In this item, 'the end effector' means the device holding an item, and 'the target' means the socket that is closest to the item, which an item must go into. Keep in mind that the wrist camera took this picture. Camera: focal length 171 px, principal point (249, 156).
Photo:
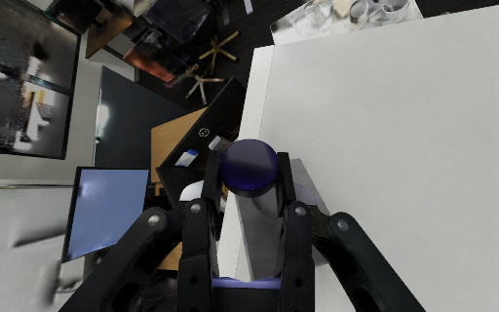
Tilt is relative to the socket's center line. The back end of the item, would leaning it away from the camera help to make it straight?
Yes
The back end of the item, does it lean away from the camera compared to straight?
No
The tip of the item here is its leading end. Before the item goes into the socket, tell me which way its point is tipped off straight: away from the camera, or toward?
Away
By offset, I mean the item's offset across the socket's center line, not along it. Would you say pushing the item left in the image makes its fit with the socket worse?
Yes
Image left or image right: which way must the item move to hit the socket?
Image right
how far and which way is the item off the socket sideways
23.7 mm left
